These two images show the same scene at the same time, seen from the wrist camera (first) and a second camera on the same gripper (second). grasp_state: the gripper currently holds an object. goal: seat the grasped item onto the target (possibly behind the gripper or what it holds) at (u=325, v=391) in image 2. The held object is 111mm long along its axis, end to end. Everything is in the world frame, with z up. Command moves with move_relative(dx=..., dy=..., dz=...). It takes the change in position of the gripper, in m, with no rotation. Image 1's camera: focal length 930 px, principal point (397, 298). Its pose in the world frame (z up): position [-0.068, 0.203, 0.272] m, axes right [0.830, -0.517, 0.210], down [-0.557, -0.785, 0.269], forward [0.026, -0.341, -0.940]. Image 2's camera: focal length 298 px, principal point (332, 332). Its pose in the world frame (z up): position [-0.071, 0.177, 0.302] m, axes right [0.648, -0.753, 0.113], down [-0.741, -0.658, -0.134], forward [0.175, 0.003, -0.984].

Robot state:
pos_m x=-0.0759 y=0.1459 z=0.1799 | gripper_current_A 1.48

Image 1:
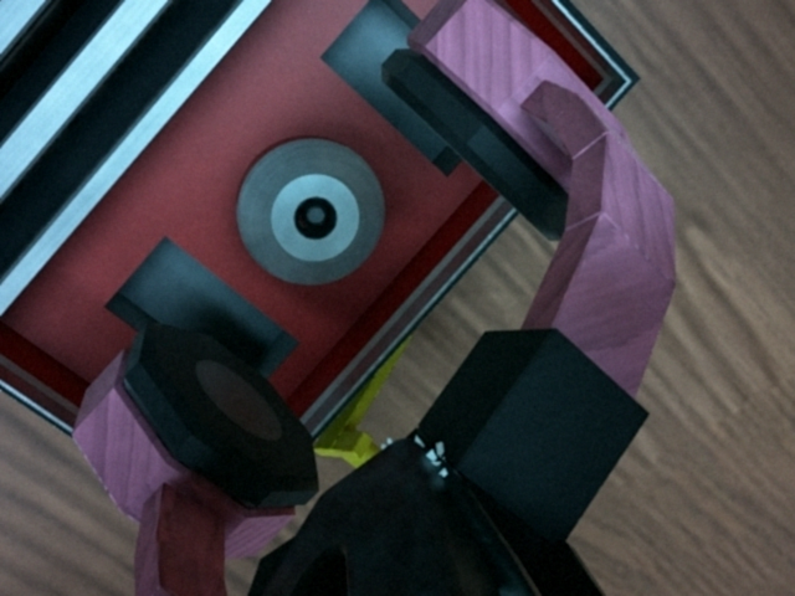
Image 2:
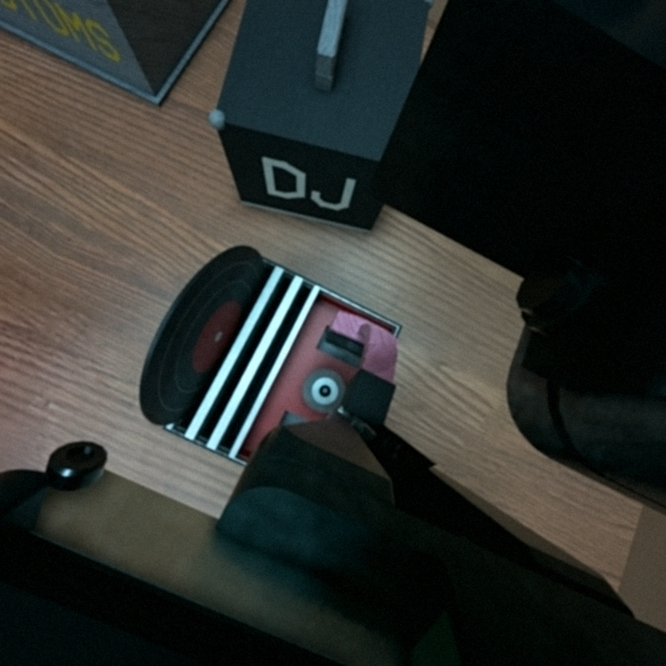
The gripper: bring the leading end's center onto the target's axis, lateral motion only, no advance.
move_relative(dx=-0.0002, dy=-0.0001, dz=0.0000)
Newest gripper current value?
1.48 A
